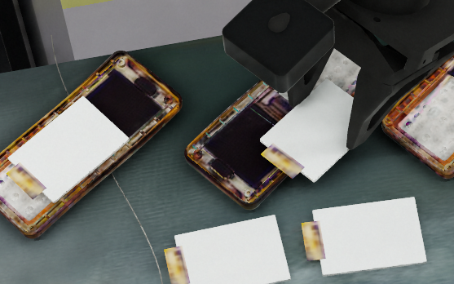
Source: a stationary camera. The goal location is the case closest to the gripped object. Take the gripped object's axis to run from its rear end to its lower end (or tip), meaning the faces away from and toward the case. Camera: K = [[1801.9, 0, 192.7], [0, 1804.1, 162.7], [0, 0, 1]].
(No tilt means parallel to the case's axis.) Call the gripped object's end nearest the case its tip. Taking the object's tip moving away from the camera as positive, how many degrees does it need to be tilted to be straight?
3°

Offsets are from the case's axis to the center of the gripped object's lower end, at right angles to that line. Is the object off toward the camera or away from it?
toward

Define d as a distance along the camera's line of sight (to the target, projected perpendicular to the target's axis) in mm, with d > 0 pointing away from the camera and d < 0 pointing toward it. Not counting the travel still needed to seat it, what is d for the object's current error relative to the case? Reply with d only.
-17.4

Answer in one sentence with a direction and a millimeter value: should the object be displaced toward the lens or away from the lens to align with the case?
It should be displaced 17.4 mm away from the lens.

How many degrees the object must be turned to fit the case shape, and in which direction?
2° clockwise

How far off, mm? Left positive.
-18.2 mm

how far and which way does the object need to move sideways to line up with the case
18.2 mm left

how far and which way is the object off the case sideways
18.2 mm right

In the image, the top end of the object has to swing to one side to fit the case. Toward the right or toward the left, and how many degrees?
Toward the left, 4°
